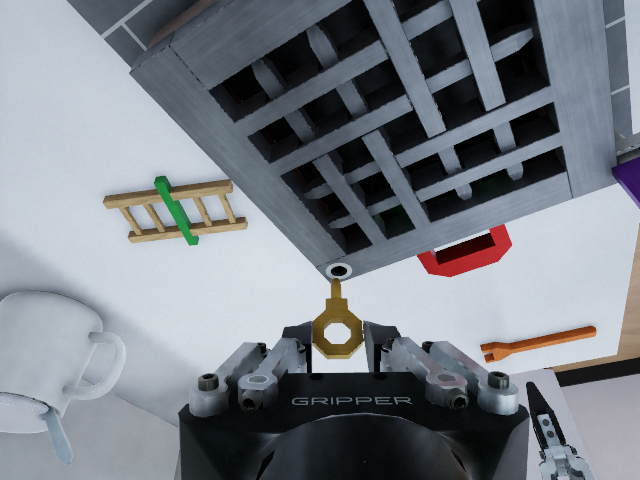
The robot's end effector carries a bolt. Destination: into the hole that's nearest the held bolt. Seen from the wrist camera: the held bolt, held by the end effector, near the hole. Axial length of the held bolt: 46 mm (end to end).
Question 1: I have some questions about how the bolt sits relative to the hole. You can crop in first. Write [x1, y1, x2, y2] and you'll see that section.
[280, 250, 380, 350]
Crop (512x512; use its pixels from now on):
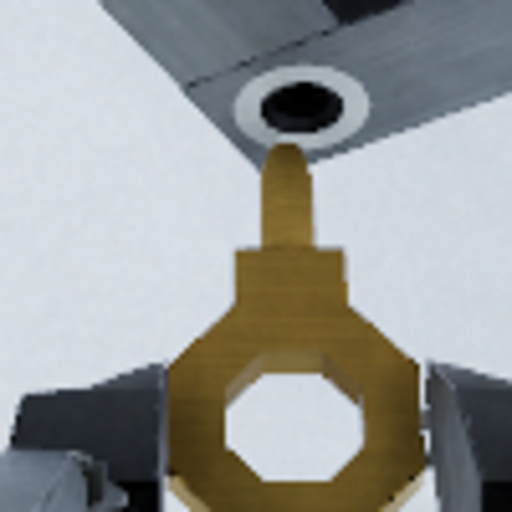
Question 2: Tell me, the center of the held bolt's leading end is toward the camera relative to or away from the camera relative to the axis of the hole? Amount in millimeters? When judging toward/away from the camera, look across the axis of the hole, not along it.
away, 3 mm
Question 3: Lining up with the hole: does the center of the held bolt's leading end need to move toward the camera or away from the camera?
toward
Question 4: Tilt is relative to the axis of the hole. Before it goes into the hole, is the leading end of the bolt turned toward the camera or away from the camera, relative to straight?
toward
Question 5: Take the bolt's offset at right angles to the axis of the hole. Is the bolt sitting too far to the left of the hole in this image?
Yes
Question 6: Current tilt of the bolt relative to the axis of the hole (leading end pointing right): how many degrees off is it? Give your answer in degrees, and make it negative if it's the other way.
+1
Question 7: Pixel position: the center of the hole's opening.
(301, 108)
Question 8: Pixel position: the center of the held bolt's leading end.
(285, 148)
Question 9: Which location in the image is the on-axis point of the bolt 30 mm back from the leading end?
(293, 403)
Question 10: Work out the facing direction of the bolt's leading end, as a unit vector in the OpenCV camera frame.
[-0.01, -0.82, 0.57]
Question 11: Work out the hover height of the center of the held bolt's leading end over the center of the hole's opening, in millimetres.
3 mm
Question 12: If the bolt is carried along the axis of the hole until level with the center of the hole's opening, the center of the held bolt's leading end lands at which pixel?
(284, 125)
